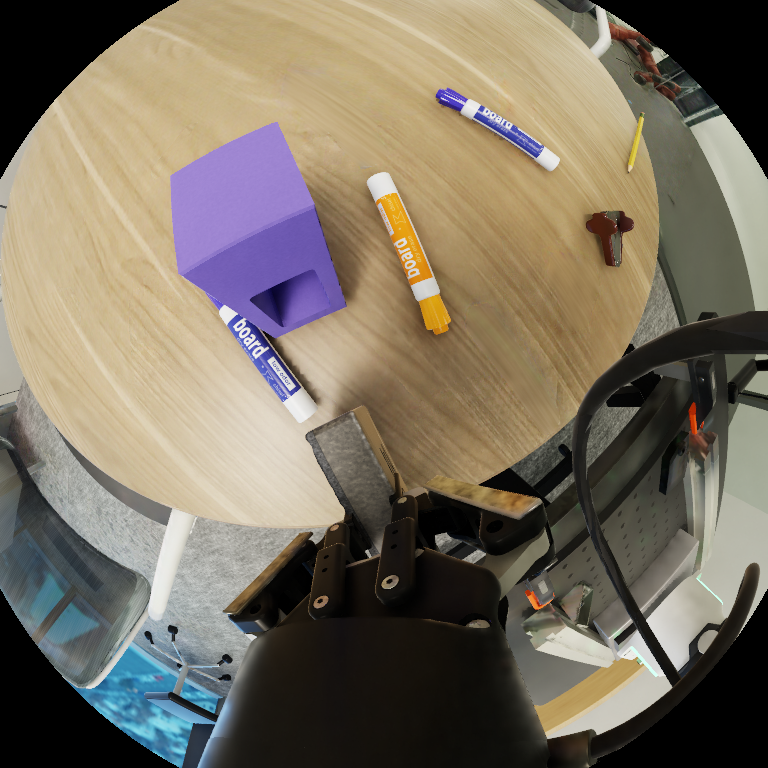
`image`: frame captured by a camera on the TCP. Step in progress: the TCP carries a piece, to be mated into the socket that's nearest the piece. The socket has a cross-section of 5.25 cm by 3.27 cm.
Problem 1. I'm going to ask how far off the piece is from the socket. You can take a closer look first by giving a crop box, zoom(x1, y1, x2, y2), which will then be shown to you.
zoom(20, 130, 470, 580)
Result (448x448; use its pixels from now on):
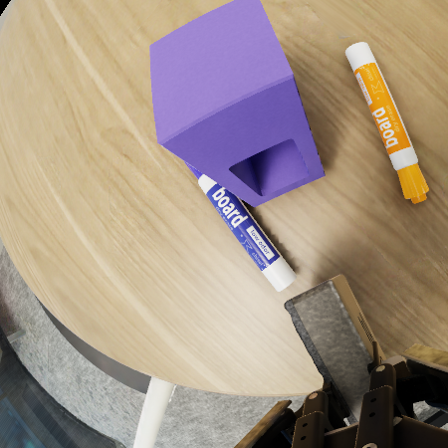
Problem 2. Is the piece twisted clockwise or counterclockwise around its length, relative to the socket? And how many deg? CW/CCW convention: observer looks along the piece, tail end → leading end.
counterclockwise, 5°
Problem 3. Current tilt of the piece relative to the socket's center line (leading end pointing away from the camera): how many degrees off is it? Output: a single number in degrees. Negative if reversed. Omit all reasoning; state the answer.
-1
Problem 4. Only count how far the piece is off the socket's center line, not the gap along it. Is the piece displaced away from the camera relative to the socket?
Yes
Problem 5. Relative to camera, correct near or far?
Near
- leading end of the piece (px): (315, 286)
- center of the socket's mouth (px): (274, 171)
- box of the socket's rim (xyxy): [226, 137, 311, 197]
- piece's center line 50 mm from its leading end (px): (353, 358)
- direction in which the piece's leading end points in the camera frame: [-0.44, -0.90, 0.03]
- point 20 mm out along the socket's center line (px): (287, 206)
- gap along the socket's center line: 61.4 mm
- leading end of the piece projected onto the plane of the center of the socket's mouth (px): (279, 194)
